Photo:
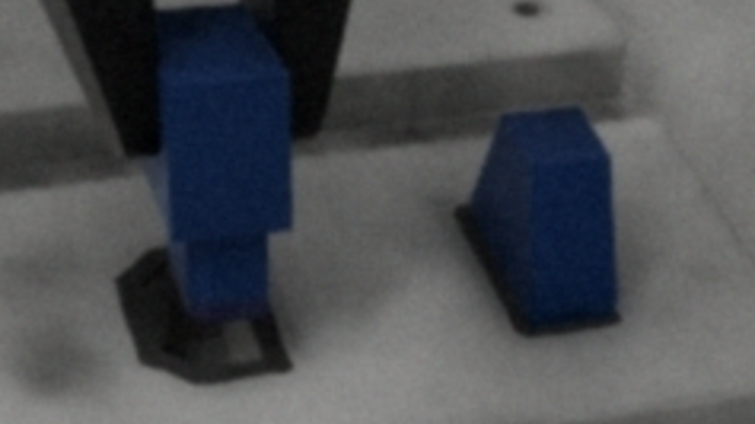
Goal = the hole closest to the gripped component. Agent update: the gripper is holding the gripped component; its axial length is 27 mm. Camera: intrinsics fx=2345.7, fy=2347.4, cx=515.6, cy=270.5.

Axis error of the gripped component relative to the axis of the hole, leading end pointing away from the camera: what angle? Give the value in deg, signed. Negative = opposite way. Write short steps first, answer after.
Leading end at (215, 285)
20 mm back along its center line: (210, 104)
If it were straight, that would be at (218, 124)
The difference has a component of 22.8 px farther from the camera
At about 5.67 px/mm, that's 22.8 / 5.67 = 4.0 mm
Its upper end leans asin(4.0 / 20) = 12° that way, so its leading end points closer to the camera
=> -12
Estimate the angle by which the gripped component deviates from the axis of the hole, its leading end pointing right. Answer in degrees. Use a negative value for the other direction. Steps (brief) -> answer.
Leading end at (215, 285)
20 mm back along its center line: (210, 104)
If it were straight, that would be at (218, 124)
The difference has a component of 8.0 px left
At about 10.22 px/mm, that's 8.0 / 10.22 = 0.8 mm
Its upper end leans asin(0.8 / 20) = 2° that way, so its leading end points right
=> +2
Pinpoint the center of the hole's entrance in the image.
(198, 311)
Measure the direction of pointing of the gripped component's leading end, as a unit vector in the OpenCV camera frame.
[-0.03, 0.90, 0.44]
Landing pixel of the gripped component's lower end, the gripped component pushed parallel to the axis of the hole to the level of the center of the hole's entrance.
(215, 311)
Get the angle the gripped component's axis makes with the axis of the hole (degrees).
12°
